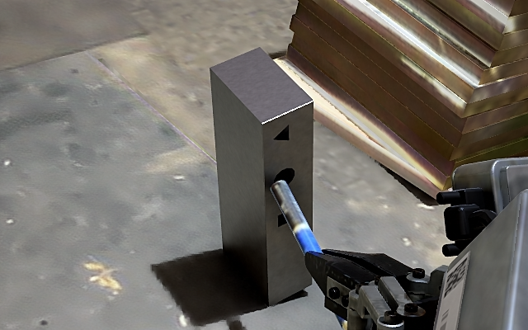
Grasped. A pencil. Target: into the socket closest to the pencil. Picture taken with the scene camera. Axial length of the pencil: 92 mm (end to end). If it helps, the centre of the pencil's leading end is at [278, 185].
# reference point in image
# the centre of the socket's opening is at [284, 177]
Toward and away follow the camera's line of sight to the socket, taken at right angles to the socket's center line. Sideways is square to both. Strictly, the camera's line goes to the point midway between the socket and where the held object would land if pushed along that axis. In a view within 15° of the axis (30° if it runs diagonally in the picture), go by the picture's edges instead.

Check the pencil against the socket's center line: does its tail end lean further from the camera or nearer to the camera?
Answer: further

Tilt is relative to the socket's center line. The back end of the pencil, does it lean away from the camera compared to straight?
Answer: Yes
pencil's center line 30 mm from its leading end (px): [303, 235]
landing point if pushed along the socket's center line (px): [276, 183]
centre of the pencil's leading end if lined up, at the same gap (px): [286, 180]
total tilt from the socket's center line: 14°
